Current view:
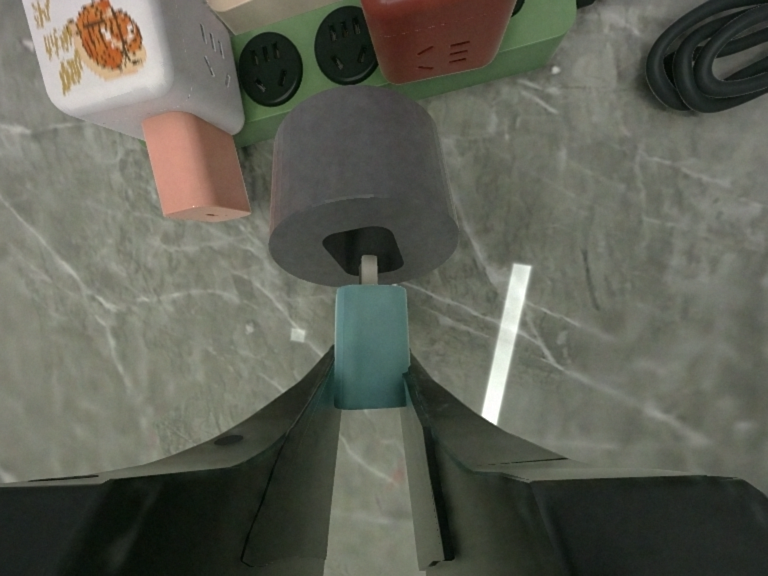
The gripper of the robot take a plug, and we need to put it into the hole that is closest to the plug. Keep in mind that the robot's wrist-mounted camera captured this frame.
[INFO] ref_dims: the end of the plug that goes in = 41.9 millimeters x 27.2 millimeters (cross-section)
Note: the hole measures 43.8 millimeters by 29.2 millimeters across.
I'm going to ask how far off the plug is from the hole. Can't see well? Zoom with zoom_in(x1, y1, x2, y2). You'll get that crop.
zoom_in(240, 140, 530, 430)
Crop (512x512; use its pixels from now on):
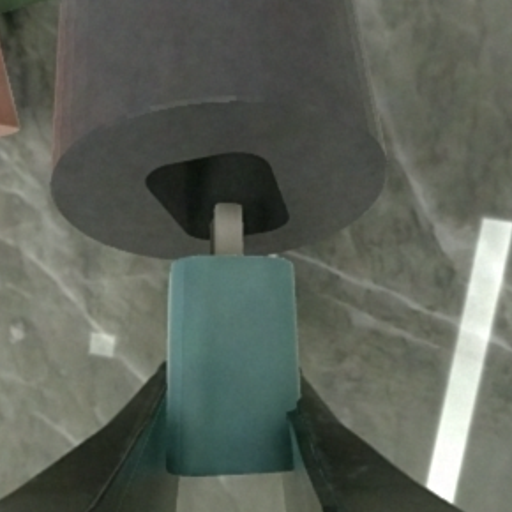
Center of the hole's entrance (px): (223, 202)
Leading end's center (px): (225, 212)
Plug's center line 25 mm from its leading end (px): (226, 312)
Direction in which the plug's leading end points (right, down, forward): [-0.02, -0.97, 0.23]
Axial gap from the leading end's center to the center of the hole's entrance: 2.7 mm
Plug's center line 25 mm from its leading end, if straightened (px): (232, 309)
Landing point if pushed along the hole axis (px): (224, 202)
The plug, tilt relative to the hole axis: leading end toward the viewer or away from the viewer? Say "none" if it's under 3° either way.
Toward
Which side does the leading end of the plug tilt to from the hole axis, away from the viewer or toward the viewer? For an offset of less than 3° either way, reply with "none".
Toward
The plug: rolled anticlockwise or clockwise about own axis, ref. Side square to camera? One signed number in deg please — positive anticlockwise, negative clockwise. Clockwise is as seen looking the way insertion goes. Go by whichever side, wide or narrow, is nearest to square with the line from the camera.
-7
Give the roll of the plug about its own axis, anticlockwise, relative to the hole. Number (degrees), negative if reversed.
-22
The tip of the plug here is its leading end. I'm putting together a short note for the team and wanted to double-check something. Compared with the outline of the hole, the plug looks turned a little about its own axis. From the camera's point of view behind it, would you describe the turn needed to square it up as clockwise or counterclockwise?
Counterclockwise
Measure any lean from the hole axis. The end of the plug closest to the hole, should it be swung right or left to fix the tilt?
It should be swung left.
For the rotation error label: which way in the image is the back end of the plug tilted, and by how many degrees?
Left, 3°
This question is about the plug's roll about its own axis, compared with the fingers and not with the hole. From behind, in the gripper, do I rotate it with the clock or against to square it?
against
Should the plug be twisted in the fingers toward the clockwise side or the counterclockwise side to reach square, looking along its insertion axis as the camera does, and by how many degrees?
the counterclockwise side, 8 degrees
